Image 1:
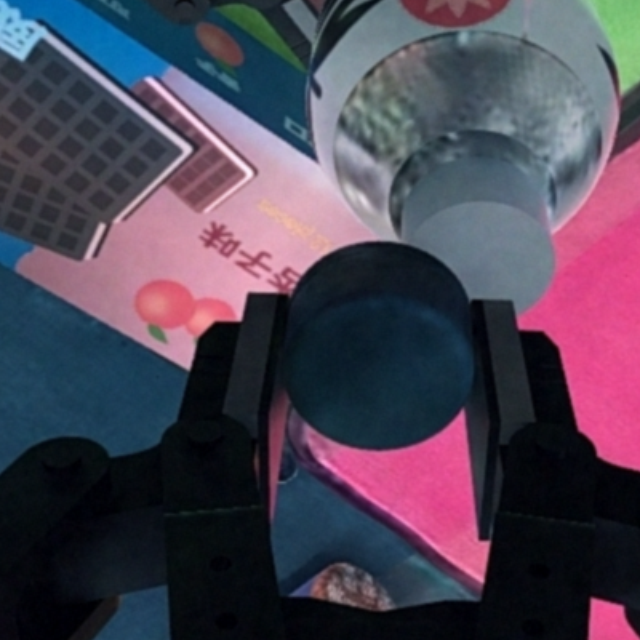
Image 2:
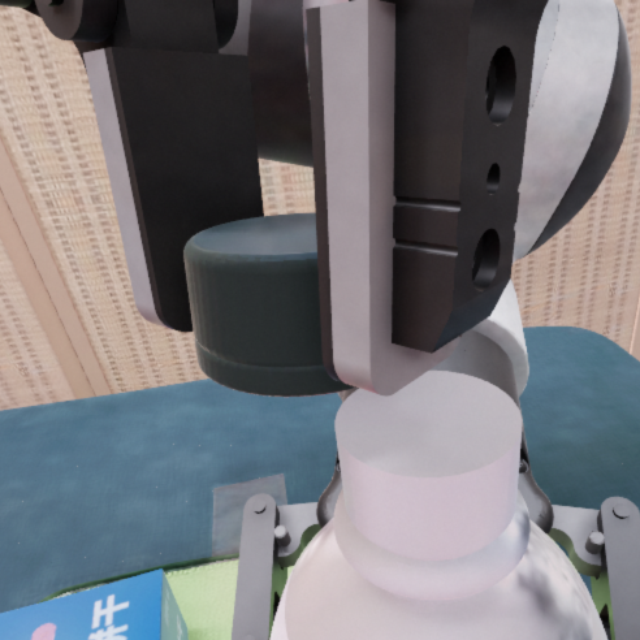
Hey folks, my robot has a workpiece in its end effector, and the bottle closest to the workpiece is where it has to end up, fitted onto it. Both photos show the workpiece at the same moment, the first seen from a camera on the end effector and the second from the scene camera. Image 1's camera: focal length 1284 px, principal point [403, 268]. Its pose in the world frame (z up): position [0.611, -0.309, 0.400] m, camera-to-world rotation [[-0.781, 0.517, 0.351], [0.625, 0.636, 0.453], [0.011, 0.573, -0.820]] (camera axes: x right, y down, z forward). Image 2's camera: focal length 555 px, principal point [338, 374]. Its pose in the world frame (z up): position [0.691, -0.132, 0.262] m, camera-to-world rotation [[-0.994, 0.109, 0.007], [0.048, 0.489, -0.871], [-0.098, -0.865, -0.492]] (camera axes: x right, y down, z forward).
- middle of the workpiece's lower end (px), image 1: [379, 320]
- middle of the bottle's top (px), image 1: [478, 266]
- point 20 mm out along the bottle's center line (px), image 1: [486, 336]
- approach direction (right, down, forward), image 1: [-0.01, -0.57, 0.82]
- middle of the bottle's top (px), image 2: [425, 415]
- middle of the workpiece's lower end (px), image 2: [306, 349]
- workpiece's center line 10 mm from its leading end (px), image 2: [300, 284]
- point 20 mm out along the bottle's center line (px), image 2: [422, 287]
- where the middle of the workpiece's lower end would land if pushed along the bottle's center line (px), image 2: [313, 401]
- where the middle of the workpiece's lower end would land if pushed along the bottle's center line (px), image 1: [379, 288]
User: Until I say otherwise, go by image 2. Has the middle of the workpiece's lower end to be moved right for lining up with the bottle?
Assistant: yes
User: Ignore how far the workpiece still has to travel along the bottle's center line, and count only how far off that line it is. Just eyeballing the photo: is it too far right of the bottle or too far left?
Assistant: It's too far left.
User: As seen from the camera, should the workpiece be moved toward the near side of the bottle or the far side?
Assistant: near
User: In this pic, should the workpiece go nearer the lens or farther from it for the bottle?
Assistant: Nearer
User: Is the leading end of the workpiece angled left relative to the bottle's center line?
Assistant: yes
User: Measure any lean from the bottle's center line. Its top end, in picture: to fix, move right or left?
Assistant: left
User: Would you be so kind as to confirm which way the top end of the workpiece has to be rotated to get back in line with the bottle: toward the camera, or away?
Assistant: Toward
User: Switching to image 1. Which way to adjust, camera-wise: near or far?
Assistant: Near.
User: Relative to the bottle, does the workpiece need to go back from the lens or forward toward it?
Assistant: Forward toward the lens, 4 mm.
